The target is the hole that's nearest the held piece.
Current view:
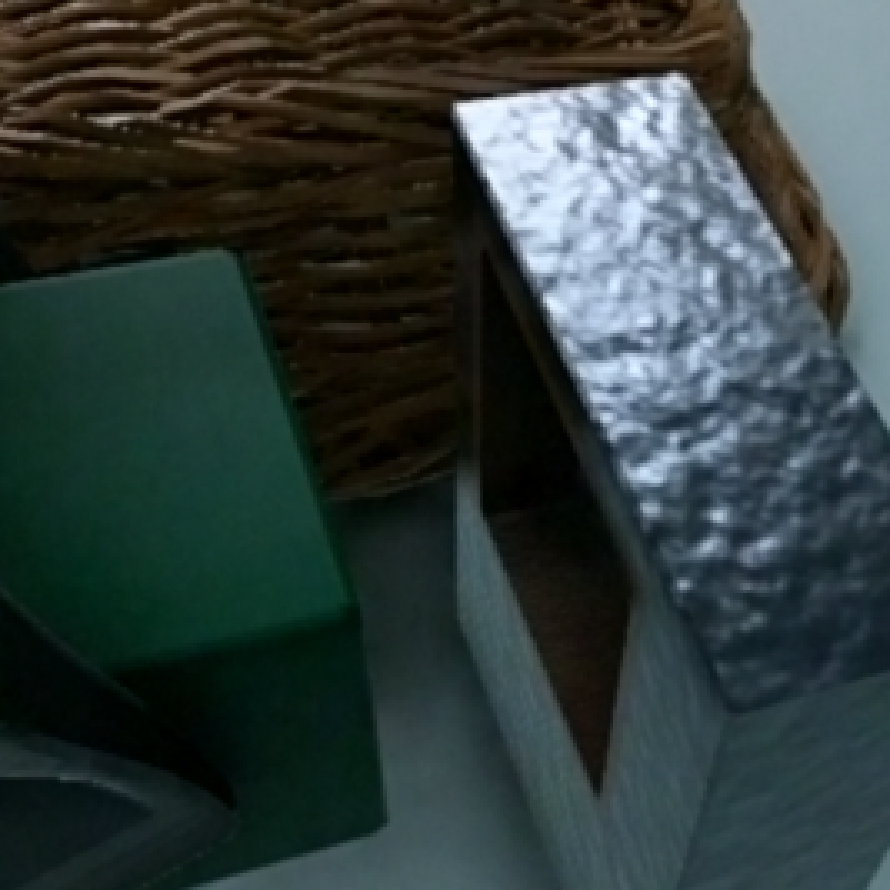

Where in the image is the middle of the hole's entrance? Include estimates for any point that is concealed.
(543, 540)

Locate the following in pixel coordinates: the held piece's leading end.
(322, 555)

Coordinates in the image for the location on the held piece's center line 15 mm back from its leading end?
(186, 587)

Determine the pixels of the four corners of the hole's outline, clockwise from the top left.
(481, 242), (635, 583), (599, 806), (479, 509)

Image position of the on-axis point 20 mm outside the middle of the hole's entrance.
(388, 577)

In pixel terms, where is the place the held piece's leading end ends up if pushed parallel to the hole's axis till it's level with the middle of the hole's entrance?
(556, 501)

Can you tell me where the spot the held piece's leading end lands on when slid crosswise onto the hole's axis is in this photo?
(323, 593)

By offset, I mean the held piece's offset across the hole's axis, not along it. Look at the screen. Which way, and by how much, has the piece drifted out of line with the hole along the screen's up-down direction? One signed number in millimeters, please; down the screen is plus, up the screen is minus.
-4.3 mm

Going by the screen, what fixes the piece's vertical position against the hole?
Bring it lower

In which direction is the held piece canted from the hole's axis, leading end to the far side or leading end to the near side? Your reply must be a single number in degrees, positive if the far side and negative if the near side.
-1

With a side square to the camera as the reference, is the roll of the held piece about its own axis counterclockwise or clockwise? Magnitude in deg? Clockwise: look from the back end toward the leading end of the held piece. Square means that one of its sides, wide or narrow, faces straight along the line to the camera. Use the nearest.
Counterclockwise, 34°

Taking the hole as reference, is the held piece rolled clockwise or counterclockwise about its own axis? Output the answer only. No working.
Clockwise

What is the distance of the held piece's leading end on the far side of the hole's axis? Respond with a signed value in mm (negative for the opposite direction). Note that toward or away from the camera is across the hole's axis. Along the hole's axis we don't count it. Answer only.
-11.5
